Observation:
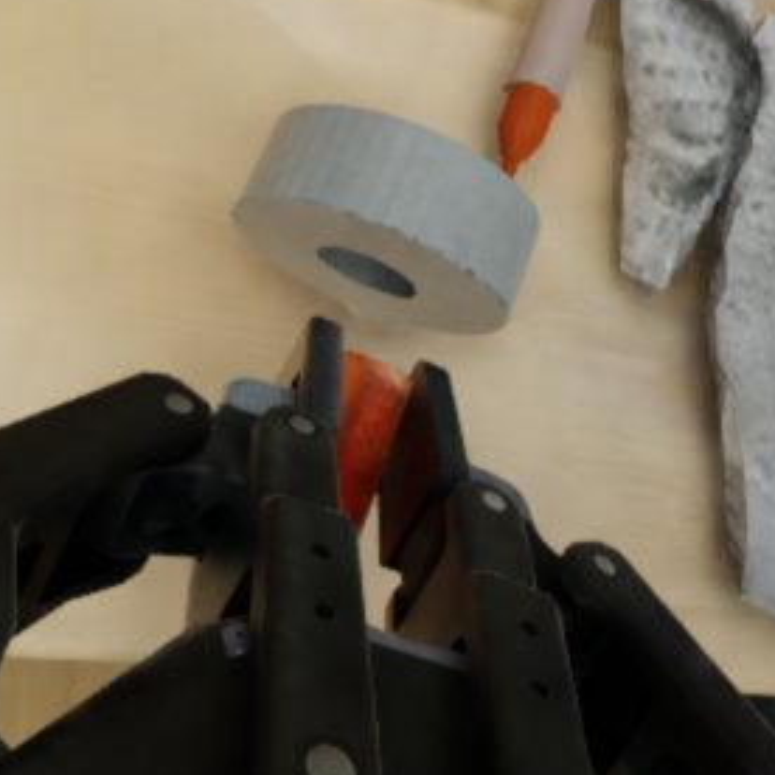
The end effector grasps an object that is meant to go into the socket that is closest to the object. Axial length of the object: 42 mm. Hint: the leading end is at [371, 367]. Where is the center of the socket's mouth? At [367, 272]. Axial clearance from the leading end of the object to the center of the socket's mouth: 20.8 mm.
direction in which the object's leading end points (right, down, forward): [0.33, -0.86, 0.39]
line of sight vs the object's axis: 79 degrees
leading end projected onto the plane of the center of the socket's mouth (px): [408, 273]
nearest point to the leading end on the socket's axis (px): [330, 361]

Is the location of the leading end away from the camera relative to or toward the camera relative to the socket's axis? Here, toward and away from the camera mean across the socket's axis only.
toward
